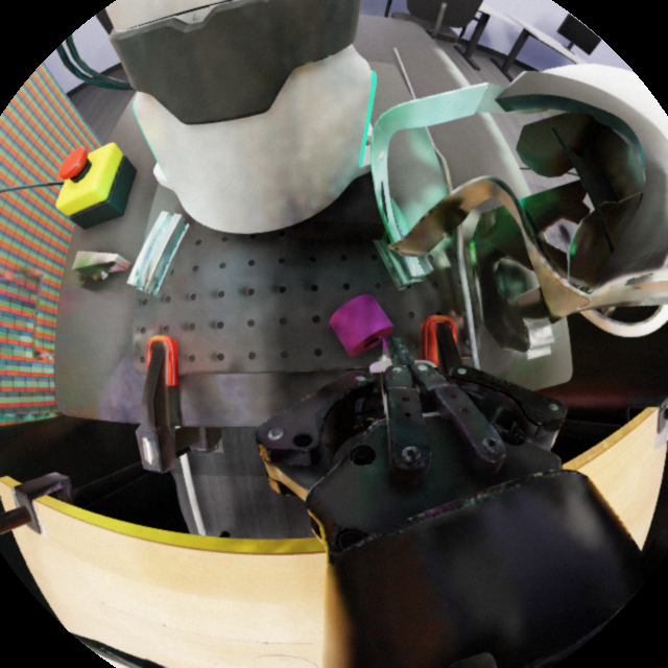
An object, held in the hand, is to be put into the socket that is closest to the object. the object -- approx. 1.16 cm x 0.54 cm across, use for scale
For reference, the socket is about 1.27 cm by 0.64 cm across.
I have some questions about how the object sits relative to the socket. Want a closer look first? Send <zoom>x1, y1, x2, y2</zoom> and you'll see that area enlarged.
<zoom>310, 300, 420, 410</zoom>
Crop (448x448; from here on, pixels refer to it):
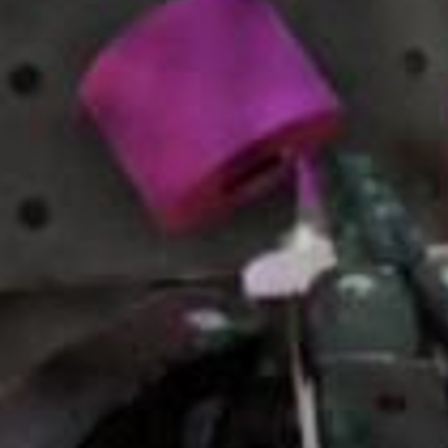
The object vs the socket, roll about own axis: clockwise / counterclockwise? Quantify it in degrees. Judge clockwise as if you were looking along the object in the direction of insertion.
Unclear from this view: somewhere between 14° clockwise and 14° counterclockwise. A closer look or another angle would help.
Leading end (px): (291, 228)
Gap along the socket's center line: 11.8 mm
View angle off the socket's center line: 77°
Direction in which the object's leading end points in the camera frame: [-0.49, -0.81, 0.32]
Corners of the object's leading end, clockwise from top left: (267, 238), (320, 208), (314, 218), (263, 247)
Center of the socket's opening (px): (255, 171)
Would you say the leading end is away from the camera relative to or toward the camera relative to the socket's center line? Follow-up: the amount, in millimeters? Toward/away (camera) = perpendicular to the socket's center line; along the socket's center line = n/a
Unclear from this view: somewhere between 12.0 mm toward and 2.0 mm away. I'd look again from closer, or from another side.
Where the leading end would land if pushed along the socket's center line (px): (252, 168)
